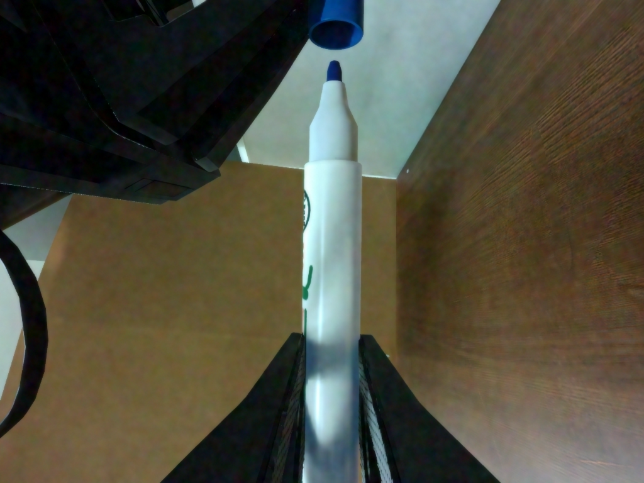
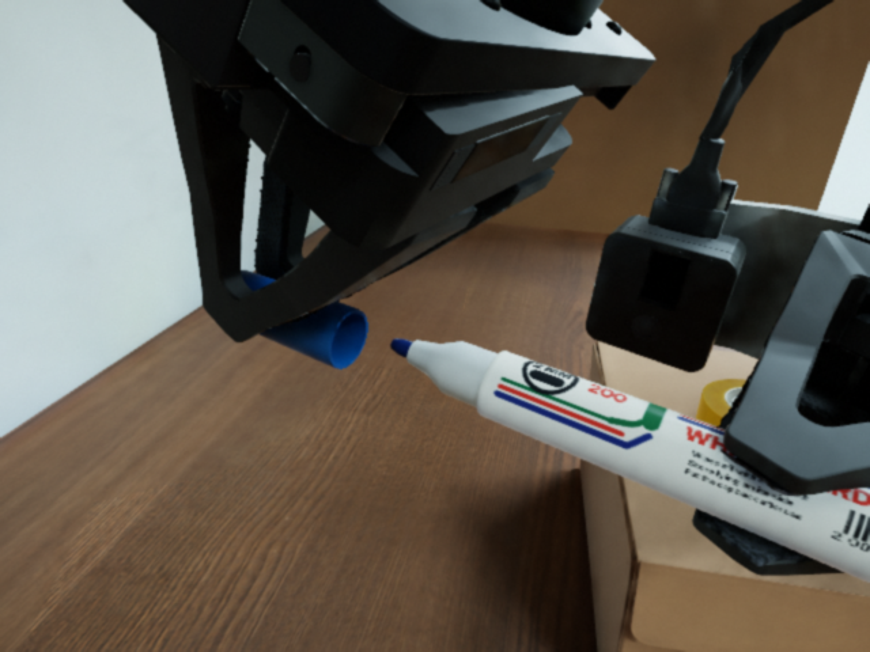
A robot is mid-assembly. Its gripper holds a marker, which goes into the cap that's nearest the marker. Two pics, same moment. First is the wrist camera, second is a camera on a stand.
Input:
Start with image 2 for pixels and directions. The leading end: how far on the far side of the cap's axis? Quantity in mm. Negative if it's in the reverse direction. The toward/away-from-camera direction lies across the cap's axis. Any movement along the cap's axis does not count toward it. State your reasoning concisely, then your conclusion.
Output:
Image 2: leading end at [391, 342], cap at [349, 339]
Image 1: leading end at [334, 60], cap at [335, 35]
Let g be the gap along the axis, d the offset away from image 2's camera, and s the offset downward in image 2
s ≈ -3.0 mm
In image 2 it looks 9.6 mm out along the axis: 0.85 g + 0.53 d + 0.01 s = 9.6
In image 1 it looks 5.6 mm out along the axis: 0.87 g - 0.39 d + 0.29 s = 5.6
Solving: g = 9.1 mm, d = 3.6 mm
Answer: +3.6

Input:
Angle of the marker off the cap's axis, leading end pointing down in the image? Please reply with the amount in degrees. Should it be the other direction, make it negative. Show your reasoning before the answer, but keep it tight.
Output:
Leading end at [391, 342]
50 mm back along its center line: [589, 421]
If it were straight, that would be at [590, 419]
The difference has a component of 1.9 px down in the image
At about 4.85 px/mm, that's 1.9 / 4.85 = 0.4 mm
Its tail end leans asin(0.4 / 50) = 0° that way
Answer: 0
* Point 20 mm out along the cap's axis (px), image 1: [334, 108]
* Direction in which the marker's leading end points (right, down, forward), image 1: [0.01, -1.00, -0.04]
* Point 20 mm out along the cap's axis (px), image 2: [418, 367]
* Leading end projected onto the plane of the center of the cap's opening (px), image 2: [361, 331]
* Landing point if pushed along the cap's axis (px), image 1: [335, 25]

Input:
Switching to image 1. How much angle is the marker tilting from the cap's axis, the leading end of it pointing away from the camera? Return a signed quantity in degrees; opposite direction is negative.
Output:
0

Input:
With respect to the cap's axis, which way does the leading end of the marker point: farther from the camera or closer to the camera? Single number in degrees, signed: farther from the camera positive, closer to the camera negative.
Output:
0

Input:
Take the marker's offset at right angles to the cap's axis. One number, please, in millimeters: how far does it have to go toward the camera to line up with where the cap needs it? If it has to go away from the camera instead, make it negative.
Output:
-4.7 mm

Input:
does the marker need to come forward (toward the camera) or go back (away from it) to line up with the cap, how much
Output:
back, 4.7 mm
